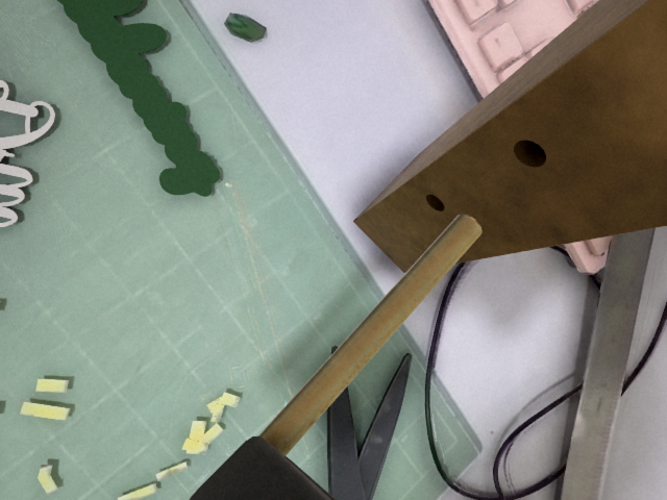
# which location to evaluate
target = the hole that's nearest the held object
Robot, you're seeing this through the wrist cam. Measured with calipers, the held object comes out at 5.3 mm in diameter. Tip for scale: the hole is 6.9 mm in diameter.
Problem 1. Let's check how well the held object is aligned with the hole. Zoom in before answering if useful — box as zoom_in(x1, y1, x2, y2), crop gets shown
zoom_in(337, 50, 667, 380)
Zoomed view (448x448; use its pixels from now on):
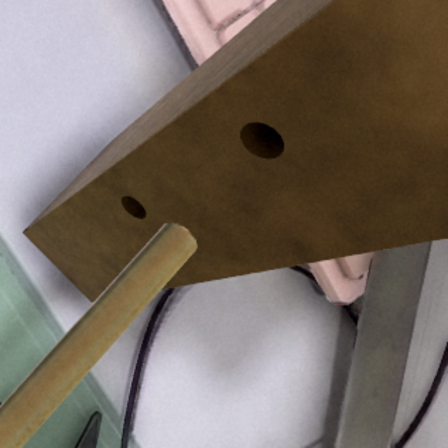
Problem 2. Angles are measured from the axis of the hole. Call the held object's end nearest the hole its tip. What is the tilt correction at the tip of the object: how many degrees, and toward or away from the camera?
4° away from the camera
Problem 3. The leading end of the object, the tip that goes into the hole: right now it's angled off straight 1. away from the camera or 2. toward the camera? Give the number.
2
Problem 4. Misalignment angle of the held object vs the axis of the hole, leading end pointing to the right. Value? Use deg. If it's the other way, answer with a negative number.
1
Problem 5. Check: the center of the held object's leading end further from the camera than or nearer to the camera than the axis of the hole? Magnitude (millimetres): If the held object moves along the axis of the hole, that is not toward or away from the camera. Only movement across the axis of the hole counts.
Nearer, 3.7 mm
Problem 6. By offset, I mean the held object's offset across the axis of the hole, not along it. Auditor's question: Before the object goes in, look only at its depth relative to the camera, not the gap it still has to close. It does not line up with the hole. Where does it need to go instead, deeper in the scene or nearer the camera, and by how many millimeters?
Deeper in the scene, 3.7 mm
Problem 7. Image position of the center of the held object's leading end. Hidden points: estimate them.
[182, 234]
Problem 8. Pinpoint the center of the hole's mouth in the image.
[261, 140]
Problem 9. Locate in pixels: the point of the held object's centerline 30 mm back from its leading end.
[33, 401]
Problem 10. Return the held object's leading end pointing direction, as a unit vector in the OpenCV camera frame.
[0.68, -0.71, 0.16]
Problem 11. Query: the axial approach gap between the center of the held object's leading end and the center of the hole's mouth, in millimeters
22.6 mm
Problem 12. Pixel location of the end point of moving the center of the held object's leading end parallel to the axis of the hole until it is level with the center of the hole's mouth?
[275, 128]
